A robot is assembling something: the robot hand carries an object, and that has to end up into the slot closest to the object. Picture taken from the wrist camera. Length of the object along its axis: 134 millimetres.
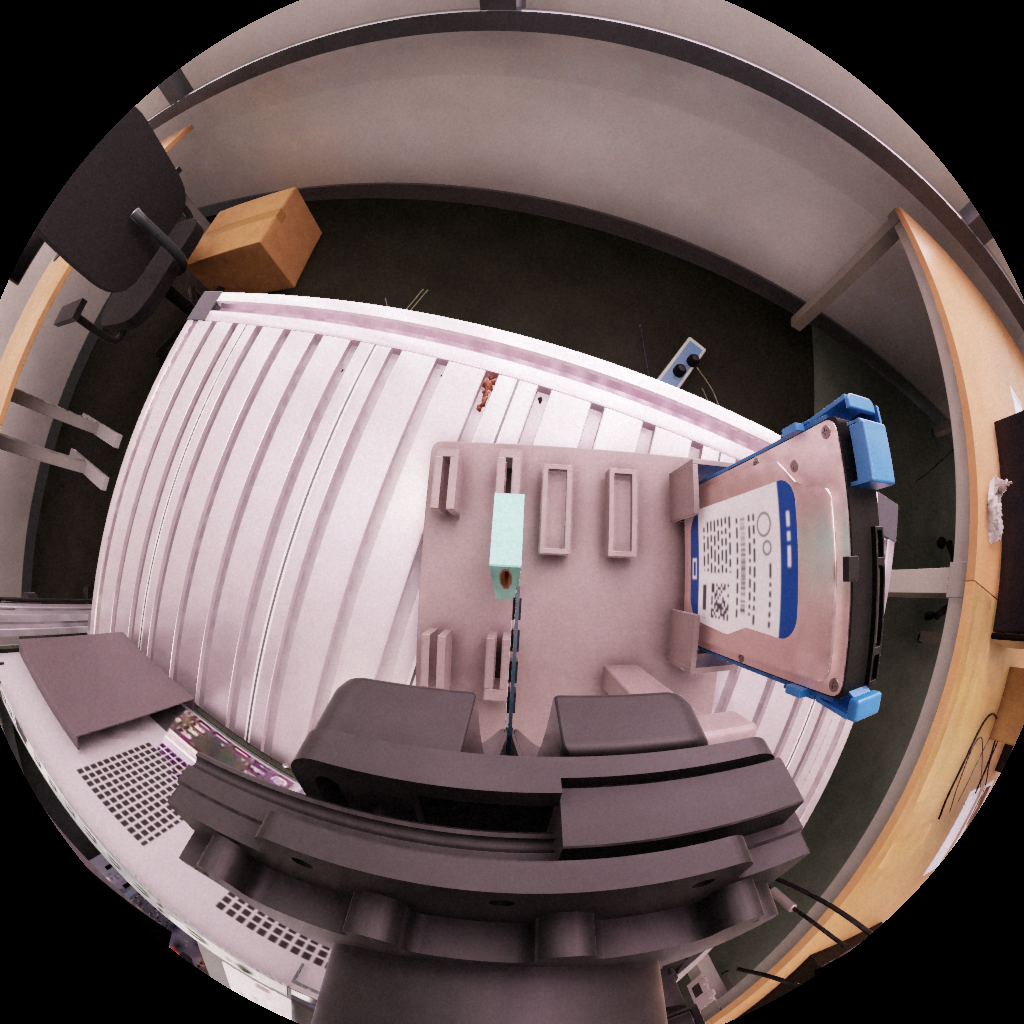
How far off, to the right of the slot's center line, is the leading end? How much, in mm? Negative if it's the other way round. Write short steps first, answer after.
Leading end at [517, 588], slot at [505, 580]
Gap along the axis ≈ 3.2 mm
Pushed straight in, it lands at [518, 581]
Its miss has a component of 12.4 px to the right
Scale that way ≈ 2.35 px/mm
Offset = 12.4 / 2.35 = 5.3 mm
=> 5.3
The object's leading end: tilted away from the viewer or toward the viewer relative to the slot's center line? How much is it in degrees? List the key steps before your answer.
If it were straight, the object would be seen about 78° from end-on
It's seen about 87° from end-on
Its back end leans 87 - 78 = 9° away from the viewer, so its leading end points toward the viewer
=> 9° toward
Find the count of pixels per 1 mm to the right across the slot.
2.3
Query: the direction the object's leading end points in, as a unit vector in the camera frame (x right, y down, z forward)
[0.06, -0.97, 0.26]
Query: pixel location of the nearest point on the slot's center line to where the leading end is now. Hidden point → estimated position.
[505, 587]
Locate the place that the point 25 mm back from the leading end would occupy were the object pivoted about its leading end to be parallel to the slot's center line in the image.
[514, 647]
